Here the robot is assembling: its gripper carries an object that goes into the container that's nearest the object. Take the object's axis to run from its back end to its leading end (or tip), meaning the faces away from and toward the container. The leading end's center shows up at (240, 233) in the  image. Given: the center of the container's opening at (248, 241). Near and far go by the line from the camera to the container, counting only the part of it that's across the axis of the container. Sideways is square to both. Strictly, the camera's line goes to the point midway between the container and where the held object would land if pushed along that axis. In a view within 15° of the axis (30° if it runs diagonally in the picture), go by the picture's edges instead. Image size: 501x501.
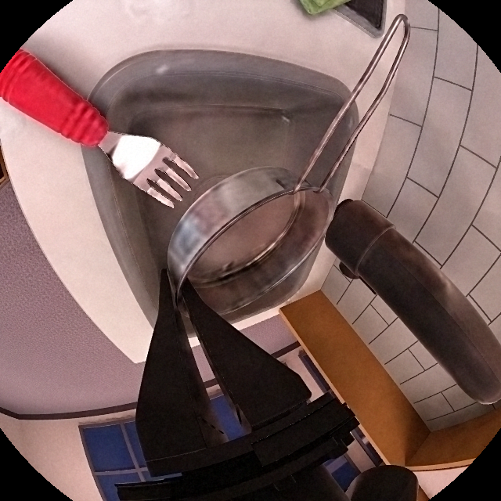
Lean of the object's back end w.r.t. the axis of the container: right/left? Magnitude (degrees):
1° right
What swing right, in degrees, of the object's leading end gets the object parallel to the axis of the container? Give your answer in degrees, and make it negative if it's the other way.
1
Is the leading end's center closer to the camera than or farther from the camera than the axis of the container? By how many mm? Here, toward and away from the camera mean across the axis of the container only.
28.0 mm closer
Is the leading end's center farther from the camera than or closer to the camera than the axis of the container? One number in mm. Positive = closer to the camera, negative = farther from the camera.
28.0
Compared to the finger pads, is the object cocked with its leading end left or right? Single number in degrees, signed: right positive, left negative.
-9
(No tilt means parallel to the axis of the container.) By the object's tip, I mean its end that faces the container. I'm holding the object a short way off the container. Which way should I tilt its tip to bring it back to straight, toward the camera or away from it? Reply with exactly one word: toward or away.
away
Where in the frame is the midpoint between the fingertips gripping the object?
(173, 275)
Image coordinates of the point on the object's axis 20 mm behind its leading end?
(259, 258)
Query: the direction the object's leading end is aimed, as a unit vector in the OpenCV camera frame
[-0.54, -0.72, 0.44]
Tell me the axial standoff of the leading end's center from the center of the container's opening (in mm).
16.0
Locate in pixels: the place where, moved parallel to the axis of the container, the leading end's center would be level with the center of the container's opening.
(229, 219)
